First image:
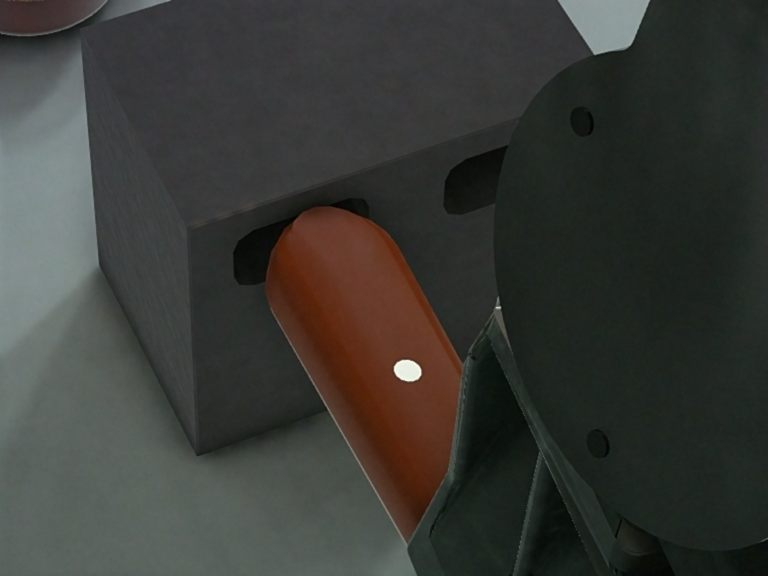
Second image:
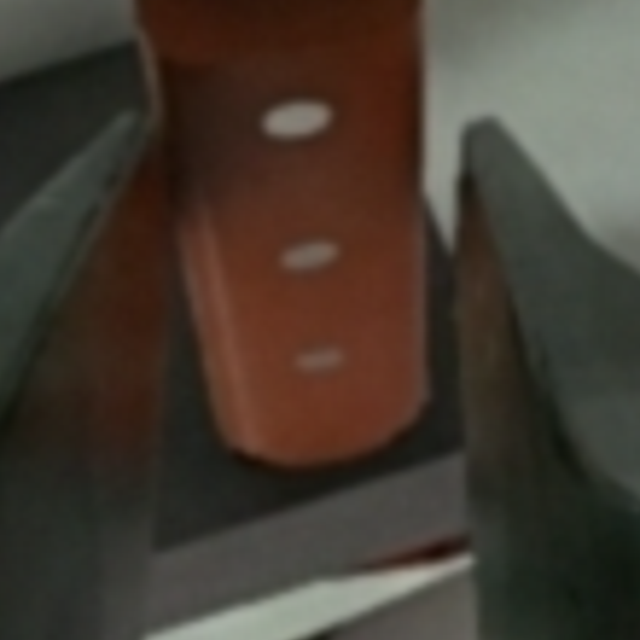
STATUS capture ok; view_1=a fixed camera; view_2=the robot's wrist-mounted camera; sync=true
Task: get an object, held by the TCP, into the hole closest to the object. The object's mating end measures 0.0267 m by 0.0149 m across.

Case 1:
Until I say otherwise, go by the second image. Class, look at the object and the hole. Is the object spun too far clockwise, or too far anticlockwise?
clockwise

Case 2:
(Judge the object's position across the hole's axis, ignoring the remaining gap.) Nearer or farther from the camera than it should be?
nearer

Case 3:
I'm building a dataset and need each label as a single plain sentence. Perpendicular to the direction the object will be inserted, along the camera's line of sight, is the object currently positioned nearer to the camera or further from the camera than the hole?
It is positioned nearer to the camera.

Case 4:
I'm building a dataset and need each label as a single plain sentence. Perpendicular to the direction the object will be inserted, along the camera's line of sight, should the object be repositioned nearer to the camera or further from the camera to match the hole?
It should be repositioned further from the camera.
